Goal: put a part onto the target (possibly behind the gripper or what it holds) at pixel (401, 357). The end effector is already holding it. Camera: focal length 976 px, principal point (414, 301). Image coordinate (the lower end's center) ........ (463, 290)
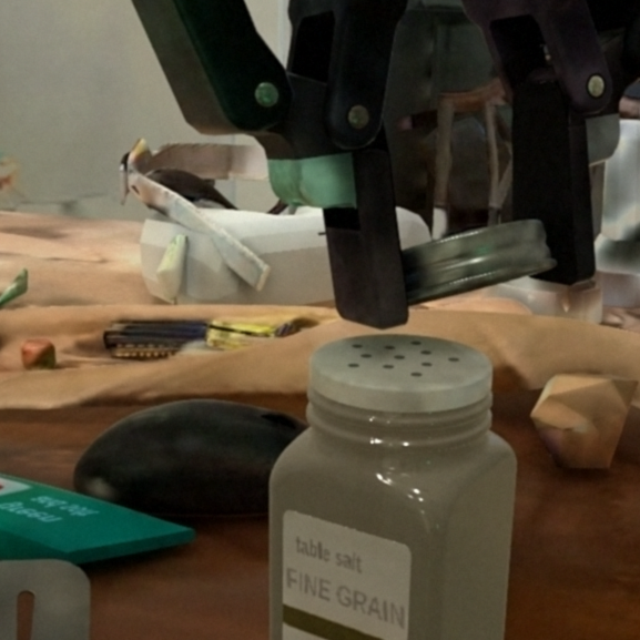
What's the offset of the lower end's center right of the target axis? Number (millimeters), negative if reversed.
13.0

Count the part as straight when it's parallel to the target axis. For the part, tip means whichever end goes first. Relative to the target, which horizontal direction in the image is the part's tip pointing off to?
Right

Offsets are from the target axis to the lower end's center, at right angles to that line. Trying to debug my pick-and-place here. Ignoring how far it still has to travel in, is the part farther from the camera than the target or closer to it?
Farther

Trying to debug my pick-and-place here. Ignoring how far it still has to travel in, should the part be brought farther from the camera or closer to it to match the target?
Closer

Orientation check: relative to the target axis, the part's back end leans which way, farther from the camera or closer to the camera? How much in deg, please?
Farther, 16°

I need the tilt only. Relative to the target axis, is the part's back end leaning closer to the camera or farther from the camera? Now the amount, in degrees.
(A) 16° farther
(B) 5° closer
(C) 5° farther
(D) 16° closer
A

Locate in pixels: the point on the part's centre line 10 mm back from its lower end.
(452, 248)

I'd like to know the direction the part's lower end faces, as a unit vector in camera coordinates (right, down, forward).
[0.25, 0.97, -0.03]

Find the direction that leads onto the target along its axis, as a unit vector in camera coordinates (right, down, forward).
[-0.04, 0.97, 0.24]

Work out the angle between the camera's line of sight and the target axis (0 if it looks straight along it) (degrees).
73°

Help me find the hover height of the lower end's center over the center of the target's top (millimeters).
10.2 mm

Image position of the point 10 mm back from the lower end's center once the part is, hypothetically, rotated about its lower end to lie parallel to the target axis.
(466, 248)

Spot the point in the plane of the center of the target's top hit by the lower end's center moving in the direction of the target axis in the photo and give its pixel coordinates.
(461, 332)
